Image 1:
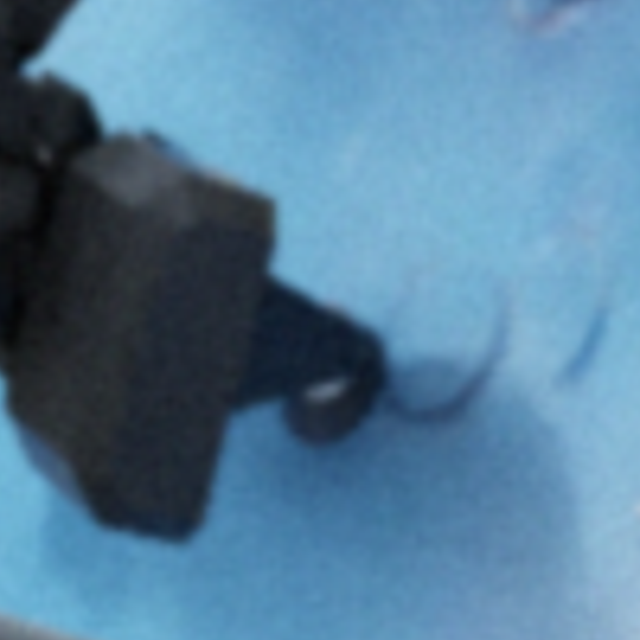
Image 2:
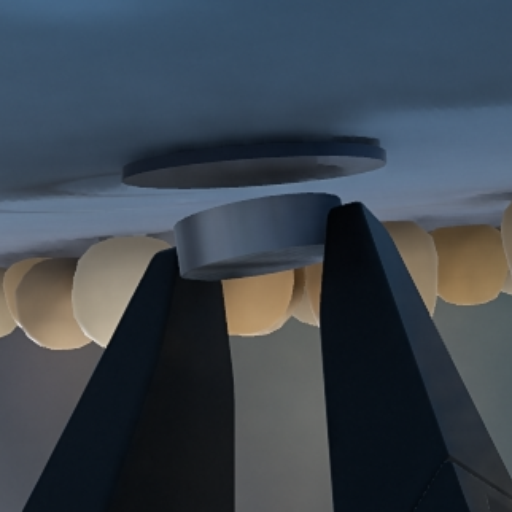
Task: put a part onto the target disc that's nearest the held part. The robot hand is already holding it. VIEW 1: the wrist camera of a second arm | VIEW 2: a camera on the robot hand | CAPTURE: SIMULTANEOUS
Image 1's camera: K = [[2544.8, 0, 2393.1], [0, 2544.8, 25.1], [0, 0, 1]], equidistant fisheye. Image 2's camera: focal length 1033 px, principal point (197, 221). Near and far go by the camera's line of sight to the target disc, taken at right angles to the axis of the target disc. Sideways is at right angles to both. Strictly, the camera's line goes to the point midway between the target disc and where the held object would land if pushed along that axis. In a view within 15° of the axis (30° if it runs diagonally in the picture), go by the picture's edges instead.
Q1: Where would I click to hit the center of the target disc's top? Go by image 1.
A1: (331, 380)
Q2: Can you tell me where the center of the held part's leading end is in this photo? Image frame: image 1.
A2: (334, 356)
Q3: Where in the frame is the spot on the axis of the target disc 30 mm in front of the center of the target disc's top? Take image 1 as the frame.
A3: (251, 308)
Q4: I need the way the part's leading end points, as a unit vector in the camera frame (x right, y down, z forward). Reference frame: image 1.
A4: [0.12, 0.56, 0.82]
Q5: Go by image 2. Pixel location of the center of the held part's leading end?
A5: (256, 214)
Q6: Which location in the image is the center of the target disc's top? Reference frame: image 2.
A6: (253, 174)
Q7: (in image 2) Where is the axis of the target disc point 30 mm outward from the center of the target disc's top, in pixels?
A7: (271, 440)
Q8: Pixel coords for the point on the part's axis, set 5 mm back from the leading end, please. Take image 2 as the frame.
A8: (264, 256)
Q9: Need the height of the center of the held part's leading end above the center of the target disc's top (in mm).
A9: 4.3 mm
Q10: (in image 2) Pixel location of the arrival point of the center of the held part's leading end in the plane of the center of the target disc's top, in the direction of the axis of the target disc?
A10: (254, 178)
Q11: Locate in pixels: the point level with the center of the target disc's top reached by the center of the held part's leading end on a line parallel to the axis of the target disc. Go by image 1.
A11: (345, 366)
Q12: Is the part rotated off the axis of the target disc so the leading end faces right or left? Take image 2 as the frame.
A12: Left
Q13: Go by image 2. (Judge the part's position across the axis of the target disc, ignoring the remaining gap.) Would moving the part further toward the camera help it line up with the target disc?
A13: Yes
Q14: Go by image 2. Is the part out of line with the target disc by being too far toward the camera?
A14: No
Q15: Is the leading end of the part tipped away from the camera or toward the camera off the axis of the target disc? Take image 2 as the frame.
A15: Away
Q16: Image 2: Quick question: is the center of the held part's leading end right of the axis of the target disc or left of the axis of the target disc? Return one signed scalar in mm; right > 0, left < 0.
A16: 0.1
